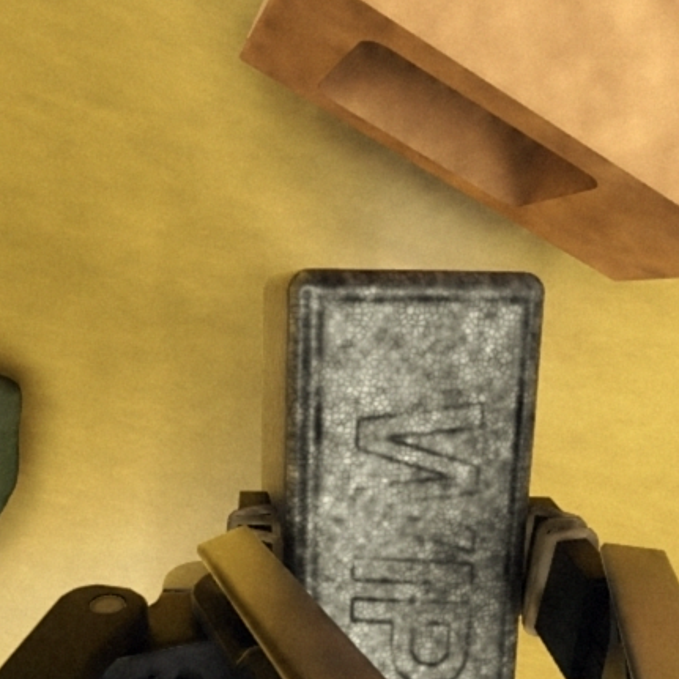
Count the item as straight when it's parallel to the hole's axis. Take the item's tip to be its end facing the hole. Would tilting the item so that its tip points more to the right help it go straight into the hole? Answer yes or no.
yes
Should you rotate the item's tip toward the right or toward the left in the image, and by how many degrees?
Toward the right, 23.8°
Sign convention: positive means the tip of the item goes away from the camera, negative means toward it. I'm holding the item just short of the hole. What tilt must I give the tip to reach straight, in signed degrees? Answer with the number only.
9.5
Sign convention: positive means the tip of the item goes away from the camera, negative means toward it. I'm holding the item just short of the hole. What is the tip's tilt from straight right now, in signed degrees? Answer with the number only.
-9.5
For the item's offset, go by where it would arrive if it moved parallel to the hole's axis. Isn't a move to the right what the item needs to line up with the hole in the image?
No
